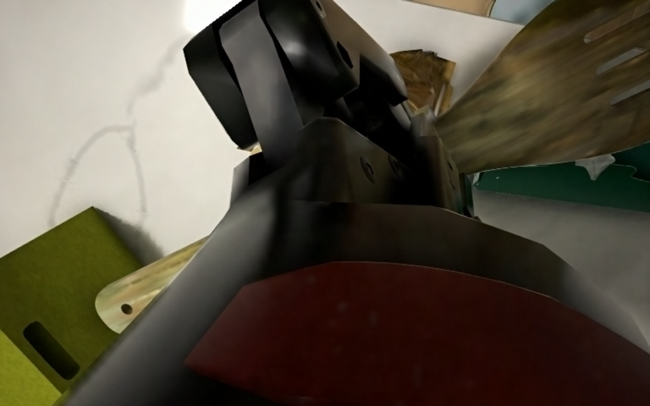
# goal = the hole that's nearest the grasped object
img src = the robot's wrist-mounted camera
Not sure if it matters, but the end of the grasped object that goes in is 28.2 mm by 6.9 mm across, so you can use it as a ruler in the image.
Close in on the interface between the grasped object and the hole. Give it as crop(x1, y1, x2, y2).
crop(0, 186, 220, 406)
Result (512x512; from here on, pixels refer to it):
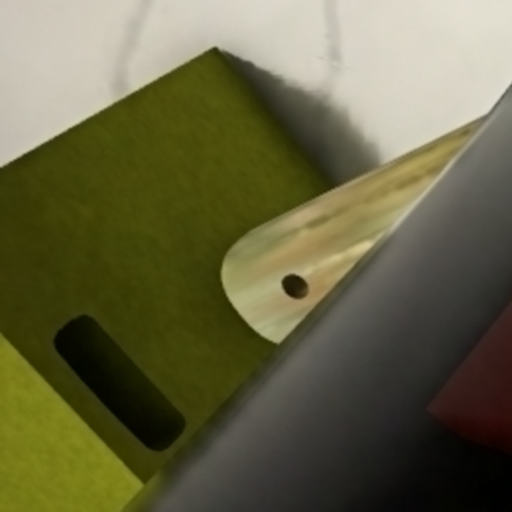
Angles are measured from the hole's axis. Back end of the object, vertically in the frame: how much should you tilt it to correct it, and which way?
4.7°, up
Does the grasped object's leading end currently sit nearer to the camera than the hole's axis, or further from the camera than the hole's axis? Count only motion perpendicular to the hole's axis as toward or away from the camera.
further
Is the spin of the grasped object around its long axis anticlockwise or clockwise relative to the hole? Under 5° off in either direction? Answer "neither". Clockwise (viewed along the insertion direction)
neither
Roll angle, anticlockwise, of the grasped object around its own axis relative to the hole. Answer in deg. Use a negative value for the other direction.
0.6
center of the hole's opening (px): [120, 384]
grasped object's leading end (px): [244, 307]
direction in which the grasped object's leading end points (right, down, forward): [-0.85, 0.43, 0.31]
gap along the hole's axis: 16 mm
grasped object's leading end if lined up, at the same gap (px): [170, 352]
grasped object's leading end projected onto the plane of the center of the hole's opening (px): [197, 337]
